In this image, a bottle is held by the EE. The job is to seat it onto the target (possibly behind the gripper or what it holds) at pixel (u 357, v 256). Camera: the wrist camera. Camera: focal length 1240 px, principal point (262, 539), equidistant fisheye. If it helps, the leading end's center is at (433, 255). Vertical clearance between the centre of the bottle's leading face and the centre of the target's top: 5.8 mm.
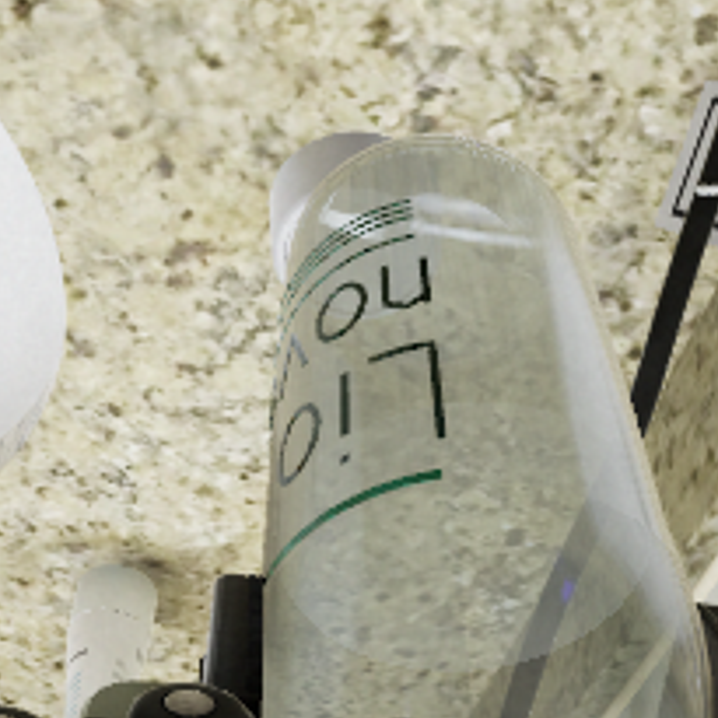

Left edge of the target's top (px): (273, 261)
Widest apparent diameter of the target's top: 165 px
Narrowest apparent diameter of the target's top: 135 px
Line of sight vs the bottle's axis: 32 deg
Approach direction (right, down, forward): [0.05, -0.73, 0.69]
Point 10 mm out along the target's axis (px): (357, 285)
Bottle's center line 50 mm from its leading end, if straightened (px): (448, 425)
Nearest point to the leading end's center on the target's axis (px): (357, 273)
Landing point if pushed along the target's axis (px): (431, 239)
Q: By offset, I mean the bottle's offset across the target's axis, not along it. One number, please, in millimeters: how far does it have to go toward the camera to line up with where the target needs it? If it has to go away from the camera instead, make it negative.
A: -3.3 mm
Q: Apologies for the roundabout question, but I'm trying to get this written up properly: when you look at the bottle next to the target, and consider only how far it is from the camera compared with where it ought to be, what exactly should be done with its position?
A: Move it farther from the camera
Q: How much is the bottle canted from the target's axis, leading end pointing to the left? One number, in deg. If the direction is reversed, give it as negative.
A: 1
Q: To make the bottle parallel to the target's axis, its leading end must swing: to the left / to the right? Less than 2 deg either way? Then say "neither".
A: neither
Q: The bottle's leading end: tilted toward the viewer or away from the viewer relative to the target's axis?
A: Away
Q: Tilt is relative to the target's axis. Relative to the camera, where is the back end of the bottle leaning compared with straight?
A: Toward the camera
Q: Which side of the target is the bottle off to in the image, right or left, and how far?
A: Right, 14.9 mm
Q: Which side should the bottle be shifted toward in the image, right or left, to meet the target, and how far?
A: Left, 14.9 mm
